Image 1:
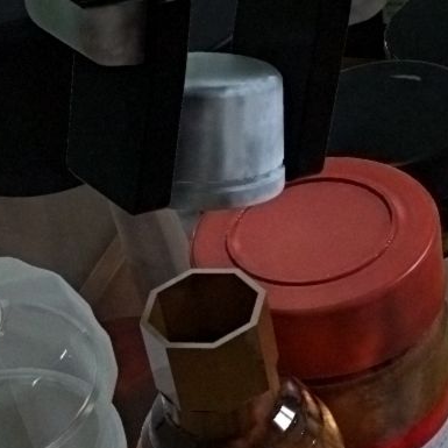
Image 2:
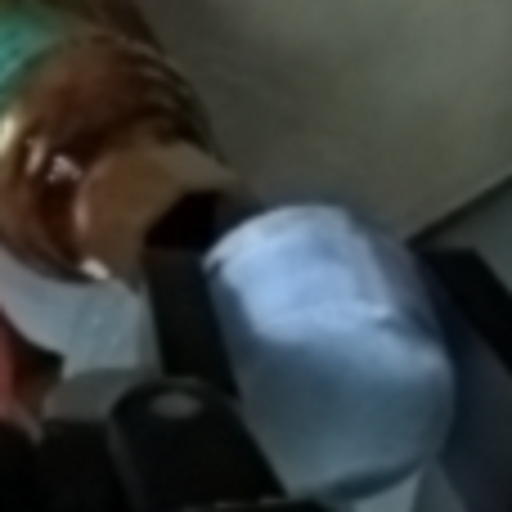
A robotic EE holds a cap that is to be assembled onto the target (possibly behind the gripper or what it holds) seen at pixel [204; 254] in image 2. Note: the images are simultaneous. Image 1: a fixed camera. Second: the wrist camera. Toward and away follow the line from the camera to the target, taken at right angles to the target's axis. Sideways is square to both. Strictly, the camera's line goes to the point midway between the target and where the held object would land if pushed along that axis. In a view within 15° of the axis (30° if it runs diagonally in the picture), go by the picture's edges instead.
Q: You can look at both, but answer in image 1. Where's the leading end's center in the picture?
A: (198, 184)

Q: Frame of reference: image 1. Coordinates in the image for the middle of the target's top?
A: (202, 307)

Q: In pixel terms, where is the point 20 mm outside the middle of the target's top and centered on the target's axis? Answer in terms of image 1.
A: (183, 223)

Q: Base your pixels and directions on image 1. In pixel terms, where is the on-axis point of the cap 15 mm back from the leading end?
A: (201, 99)

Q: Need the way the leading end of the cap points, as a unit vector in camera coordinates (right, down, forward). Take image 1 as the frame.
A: [0.01, 0.90, 0.44]

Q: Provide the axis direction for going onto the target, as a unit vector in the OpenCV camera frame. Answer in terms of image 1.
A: [0.22, 0.70, 0.68]

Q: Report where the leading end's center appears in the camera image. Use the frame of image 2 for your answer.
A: (303, 309)

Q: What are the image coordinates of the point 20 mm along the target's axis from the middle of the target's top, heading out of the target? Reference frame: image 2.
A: (273, 311)

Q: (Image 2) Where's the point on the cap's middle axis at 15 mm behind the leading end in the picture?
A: (326, 383)

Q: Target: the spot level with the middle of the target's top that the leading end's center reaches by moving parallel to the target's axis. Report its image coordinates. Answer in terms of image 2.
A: (195, 223)

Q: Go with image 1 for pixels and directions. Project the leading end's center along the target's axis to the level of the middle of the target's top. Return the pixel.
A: (226, 314)

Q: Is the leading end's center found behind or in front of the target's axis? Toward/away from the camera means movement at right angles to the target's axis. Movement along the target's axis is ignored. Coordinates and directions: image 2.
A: in front

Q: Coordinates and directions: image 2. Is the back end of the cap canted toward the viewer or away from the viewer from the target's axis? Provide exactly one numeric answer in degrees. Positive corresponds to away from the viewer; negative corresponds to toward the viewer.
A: -9

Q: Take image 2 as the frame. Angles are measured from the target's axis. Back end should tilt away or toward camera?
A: away

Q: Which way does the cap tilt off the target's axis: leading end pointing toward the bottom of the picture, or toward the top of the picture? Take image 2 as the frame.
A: up

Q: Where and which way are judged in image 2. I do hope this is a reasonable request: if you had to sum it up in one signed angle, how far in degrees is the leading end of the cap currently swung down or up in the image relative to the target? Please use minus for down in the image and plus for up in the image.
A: +19°
